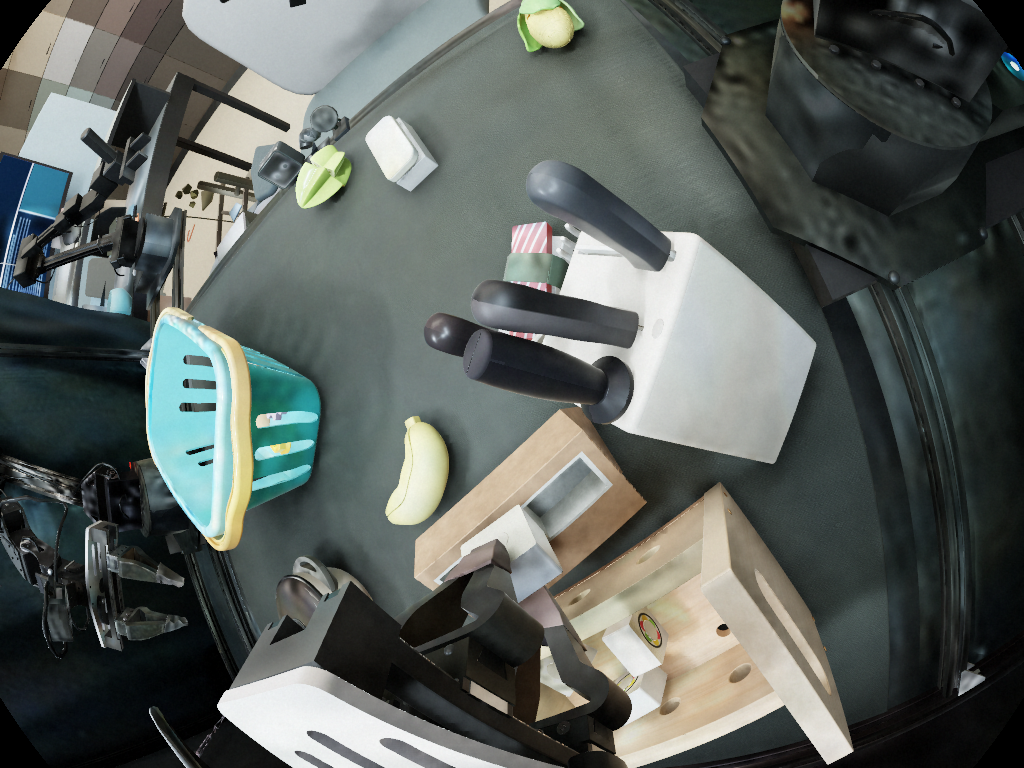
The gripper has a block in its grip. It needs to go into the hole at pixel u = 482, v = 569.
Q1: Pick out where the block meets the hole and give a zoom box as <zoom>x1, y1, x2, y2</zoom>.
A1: <zoom>370, 370, 640, 640</zoom>
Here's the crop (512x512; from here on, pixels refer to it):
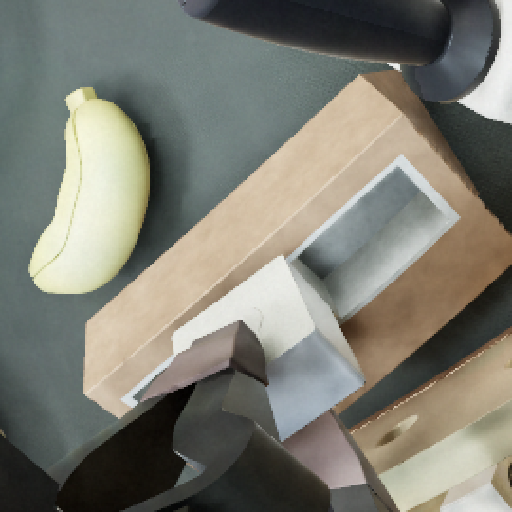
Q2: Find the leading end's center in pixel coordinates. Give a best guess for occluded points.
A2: (250, 319)
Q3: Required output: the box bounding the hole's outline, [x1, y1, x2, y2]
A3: [130, 309, 295, 440]
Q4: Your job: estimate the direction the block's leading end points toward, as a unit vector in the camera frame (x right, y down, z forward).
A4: [-0.18, -0.19, 0.96]
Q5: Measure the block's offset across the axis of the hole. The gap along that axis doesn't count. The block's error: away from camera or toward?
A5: Toward the camera.
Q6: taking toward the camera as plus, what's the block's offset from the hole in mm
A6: +19.0 mm
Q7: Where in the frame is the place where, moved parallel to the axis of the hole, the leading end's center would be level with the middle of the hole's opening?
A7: (248, 314)
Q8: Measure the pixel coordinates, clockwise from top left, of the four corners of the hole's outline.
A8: (130, 396), (234, 309), (295, 358), (193, 440)
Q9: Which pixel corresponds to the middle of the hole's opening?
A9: (212, 378)
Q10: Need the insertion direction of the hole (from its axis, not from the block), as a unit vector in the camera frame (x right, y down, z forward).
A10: [-0.18, -0.20, 0.96]
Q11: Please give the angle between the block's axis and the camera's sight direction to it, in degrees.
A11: 33.6
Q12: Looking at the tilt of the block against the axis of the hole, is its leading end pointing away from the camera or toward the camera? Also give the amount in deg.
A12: 0.5 deg away
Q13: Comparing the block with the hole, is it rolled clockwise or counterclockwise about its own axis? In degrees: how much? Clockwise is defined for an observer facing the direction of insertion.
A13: 5.5 deg clockwise
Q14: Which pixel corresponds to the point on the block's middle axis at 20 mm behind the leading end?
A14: (263, 361)
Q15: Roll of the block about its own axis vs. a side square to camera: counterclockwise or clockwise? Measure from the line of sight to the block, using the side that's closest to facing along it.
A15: counterclockwise
